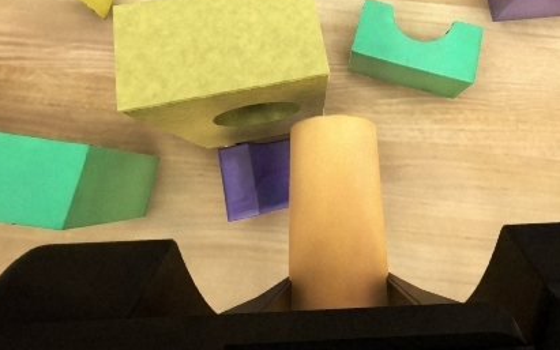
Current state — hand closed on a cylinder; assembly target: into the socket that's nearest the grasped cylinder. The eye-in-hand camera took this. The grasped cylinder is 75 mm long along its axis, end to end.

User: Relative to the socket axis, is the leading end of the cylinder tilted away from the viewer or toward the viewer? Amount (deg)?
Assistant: away, 7 deg
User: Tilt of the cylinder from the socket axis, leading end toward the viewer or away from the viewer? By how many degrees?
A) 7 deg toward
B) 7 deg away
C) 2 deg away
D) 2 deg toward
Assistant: B
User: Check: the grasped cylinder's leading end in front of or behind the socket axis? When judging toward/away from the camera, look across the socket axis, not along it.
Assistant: in front
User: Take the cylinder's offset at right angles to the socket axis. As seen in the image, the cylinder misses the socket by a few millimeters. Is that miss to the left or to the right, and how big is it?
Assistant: To the right, 32.8 mm
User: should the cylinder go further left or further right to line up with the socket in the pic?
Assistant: further left
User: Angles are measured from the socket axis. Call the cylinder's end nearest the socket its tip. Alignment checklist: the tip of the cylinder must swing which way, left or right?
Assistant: left
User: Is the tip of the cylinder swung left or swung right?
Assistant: It's swung right.
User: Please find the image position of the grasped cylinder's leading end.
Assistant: (332, 127)
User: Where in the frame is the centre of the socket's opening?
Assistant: (257, 115)
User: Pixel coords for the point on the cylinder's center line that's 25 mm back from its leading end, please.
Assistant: (334, 184)
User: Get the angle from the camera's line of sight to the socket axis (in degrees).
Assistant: 77 deg
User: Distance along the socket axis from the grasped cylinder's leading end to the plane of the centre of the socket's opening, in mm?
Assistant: 14.3 mm
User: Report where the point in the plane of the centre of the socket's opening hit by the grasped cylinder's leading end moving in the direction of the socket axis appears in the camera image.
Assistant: (326, 97)
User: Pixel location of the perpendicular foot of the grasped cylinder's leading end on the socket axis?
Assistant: (262, 144)
